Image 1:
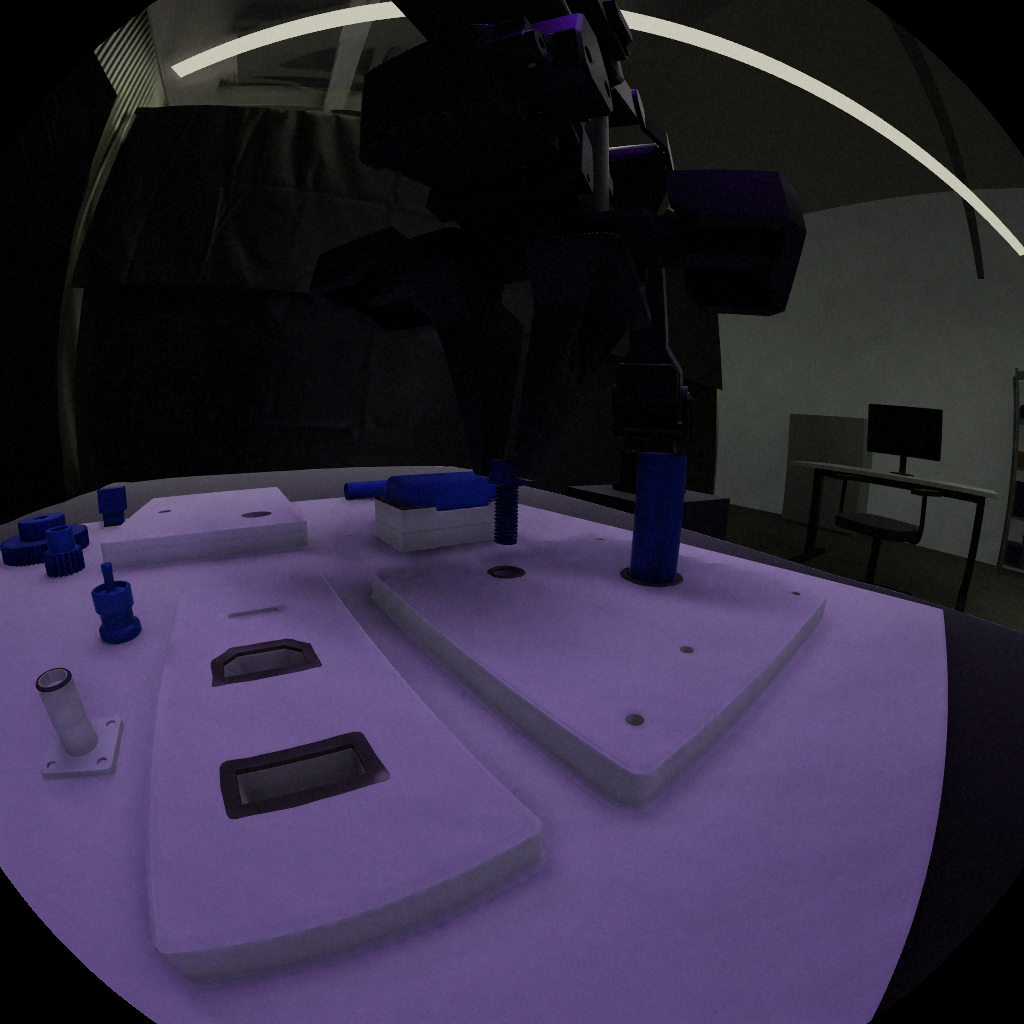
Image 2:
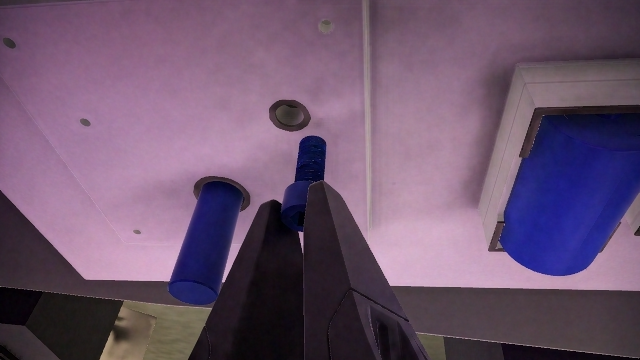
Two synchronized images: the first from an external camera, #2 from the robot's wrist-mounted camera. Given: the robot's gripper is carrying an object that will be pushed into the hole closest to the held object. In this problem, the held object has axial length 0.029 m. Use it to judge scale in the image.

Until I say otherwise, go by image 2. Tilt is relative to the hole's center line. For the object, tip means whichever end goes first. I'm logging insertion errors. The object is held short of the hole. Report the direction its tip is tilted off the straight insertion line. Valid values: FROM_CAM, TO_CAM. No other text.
TO_CAM

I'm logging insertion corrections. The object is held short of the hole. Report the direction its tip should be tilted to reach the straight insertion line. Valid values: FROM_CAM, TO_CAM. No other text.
FROM_CAM

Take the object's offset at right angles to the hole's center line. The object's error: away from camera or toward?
Away from the camera.

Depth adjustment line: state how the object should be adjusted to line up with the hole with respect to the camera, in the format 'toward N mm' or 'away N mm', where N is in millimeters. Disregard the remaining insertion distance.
toward 2.9 mm

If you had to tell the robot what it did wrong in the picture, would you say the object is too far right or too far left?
I'd say it's too far right.

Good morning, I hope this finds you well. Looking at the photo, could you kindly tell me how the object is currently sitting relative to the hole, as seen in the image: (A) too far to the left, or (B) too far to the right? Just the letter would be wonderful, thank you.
B
